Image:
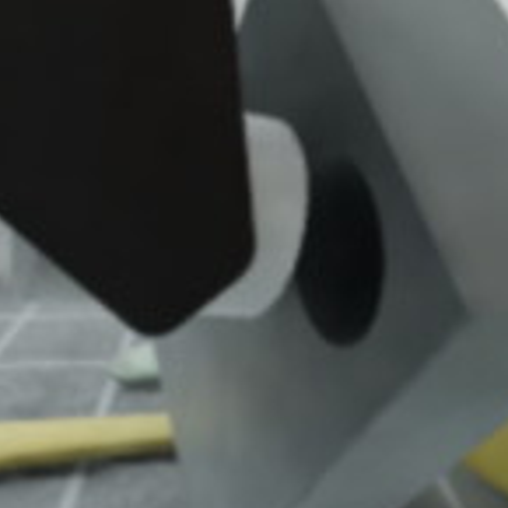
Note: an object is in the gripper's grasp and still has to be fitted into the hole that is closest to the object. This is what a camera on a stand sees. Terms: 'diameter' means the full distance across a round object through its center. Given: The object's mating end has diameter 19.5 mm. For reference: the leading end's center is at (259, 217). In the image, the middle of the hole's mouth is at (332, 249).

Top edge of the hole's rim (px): (324, 149)
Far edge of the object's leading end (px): (221, 221)
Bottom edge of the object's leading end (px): (250, 319)
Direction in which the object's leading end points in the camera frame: [0.87, 0.13, 0.48]
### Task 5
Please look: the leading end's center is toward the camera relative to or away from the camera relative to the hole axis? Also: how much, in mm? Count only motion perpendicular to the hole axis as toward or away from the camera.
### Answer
Toward, 3 mm
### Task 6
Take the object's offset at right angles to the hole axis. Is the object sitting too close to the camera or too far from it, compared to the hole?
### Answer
Too close
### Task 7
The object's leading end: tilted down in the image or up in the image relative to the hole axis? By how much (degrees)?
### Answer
Down, 10 degrees
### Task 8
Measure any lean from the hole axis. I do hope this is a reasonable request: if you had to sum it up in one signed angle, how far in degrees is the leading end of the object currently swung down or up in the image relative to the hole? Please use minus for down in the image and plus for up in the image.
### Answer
-10°
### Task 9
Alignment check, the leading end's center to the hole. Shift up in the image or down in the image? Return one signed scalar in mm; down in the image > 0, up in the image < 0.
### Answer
4
